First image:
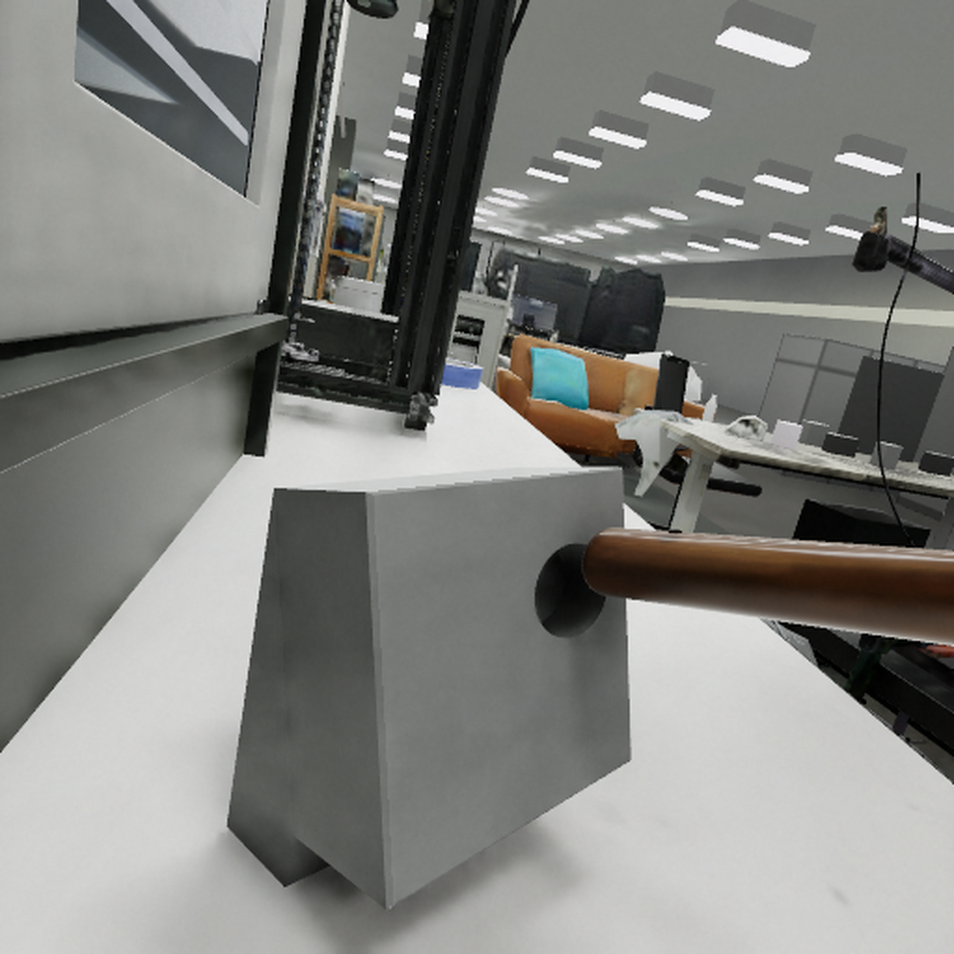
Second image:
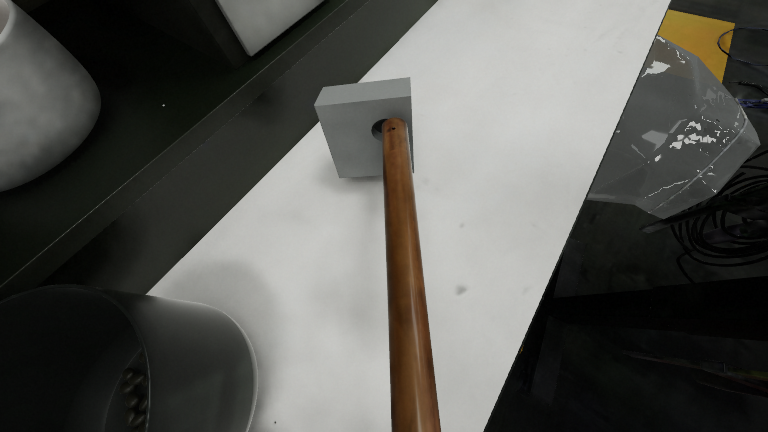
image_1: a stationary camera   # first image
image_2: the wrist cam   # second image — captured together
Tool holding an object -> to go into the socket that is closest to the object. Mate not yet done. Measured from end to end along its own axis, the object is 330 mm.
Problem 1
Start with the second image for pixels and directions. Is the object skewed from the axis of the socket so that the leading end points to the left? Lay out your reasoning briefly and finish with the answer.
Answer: Leading end at (394, 125)
50 mm back along its center line: (397, 174)
If it were straight, that would be at (392, 174)
The difference has a component of 5.4 px to the right
At about 1.92 px/mm, that's 5.4 / 1.92 = 2.8 mm
Its back end leans asin(2.8 / 50) = 3° that way, so its leading end points to the left
Answer: Yes

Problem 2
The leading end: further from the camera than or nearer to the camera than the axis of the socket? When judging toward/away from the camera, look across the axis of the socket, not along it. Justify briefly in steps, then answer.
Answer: The second image: leading end at (394, 125), socket at (387, 130)
The first image: leading end at (600, 560), socket at (573, 590)
Let g be the gap along the axis, d the offset away from the second image's camera, and s the offset to the right in the second image
s ≈ 4.6 mm
In the second image it looks -4.0 mm out along the axis: 0.5 g + 0.86 d - 0.02 s = -4.0
In the first image it looks 4.2 mm out along the axis: 0.79 g + 0.08 d + 0.61 s = 4.2
Solving: g = 2.4 mm, d = -5.9 mm
Answer: Nearer

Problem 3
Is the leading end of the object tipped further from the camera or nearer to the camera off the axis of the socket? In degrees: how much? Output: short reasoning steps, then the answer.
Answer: If it were straight, the object would be seen about 29° from end-on
It's seen about 29° from end-on
Its back end leans 29 - 29 = 0°
Answer: 0°

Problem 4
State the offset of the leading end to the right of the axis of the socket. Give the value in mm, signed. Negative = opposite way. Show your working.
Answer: Leading end at (394, 125), socket at (387, 130)
Gap along the axis ≈ 2.3 mm
Pushed straight in, it lands at (394, 123)
Its miss has a component of 6.9 px to the right
Scale that way ≈ 1.49 px/mm
Offset = 6.9 / 1.49 = 4.6 mm
Answer: 4.6

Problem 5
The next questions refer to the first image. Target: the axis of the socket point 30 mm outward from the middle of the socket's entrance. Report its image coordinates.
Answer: (726, 616)

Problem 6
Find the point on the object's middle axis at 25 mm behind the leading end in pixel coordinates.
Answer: (730, 574)

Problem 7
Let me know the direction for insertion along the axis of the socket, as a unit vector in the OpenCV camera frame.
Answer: [-0.69, -0.01, 0.73]

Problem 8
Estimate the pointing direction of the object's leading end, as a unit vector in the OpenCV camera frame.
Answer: [-0.73, -0.01, 0.69]

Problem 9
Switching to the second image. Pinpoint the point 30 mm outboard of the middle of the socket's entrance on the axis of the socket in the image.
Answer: (384, 157)

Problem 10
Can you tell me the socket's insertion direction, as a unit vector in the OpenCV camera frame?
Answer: [0.05, -0.76, 0.64]

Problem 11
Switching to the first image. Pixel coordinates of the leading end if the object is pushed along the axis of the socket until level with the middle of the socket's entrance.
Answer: (590, 559)
